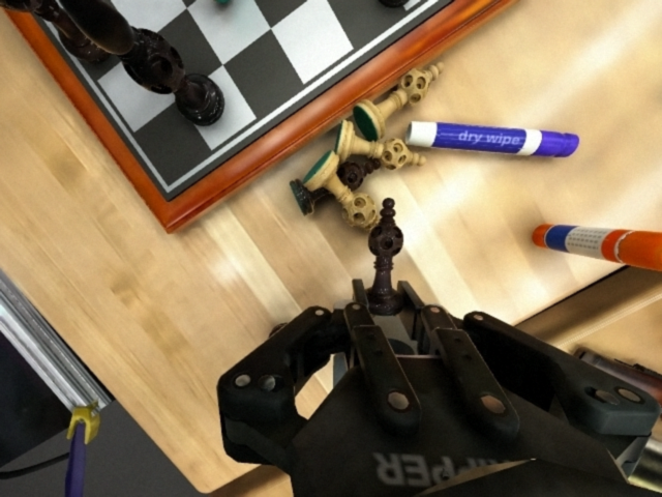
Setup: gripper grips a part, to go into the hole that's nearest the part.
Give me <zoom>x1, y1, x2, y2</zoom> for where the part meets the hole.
<zoom>200, 150, 500, 450</zoom>
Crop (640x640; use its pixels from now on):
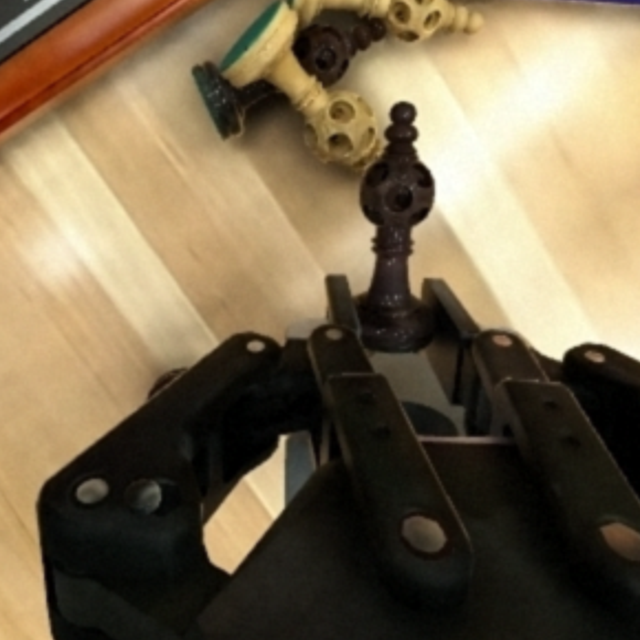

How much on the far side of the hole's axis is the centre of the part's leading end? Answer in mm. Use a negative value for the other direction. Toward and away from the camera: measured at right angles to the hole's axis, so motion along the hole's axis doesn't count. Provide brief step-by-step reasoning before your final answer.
Leading end at (386, 332), hole at (406, 426)
Gap along the axis ≈ 26.5 mm
Pushed straight in, it lands at (383, 412)
Its miss has a component of 11.3 px further from the camera
Scale that way ≈ 1.8 px/mm
Offset = 11.3 / 1.8 = 6.3 mm
Answer: 6.3

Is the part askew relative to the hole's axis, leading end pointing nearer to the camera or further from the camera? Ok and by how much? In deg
3° further

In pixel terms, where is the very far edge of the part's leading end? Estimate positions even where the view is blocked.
(388, 314)

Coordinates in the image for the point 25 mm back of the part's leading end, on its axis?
(391, 254)

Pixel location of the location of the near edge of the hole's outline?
(406, 457)

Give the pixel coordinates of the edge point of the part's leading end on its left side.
(340, 327)

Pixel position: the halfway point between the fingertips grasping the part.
(381, 301)

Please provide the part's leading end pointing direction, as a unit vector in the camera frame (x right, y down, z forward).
[-0.01, 0.98, 0.21]

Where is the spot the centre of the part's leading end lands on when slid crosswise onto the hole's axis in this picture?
(410, 343)

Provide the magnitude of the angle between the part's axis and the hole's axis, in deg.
3
